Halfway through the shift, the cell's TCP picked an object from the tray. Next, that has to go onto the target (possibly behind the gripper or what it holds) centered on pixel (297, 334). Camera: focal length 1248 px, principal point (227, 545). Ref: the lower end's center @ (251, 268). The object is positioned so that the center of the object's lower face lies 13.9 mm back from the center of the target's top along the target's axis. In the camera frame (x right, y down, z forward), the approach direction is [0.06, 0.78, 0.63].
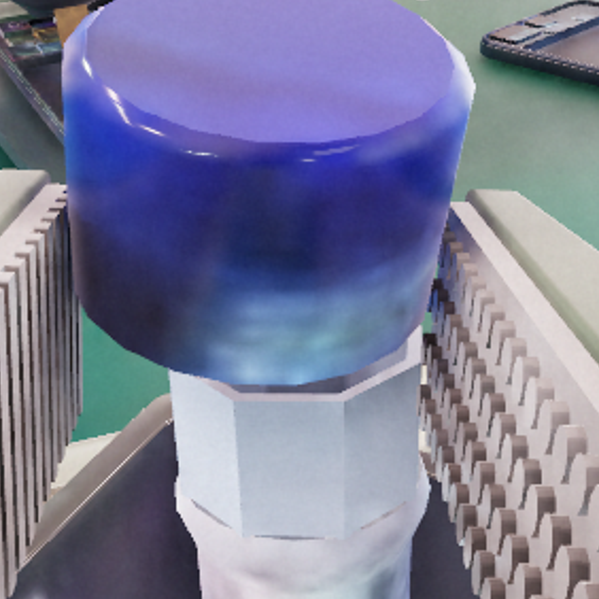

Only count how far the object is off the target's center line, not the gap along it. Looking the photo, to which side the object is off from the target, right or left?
Left
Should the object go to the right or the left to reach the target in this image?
The right
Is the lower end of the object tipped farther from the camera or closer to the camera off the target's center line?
Farther
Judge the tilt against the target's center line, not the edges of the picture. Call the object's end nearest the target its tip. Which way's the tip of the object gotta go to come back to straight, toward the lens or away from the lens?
Toward
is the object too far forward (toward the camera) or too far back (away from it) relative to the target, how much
too far forward, 11.6 mm
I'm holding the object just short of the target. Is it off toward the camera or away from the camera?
It's off toward the camera.
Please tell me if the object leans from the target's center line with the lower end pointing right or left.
Left
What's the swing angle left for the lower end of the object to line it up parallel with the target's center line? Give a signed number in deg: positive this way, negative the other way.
-7
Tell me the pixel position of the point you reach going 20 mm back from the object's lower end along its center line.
(268, 66)
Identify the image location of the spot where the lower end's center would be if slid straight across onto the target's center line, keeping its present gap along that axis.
(293, 214)
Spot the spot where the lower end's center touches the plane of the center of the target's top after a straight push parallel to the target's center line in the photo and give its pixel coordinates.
(257, 393)
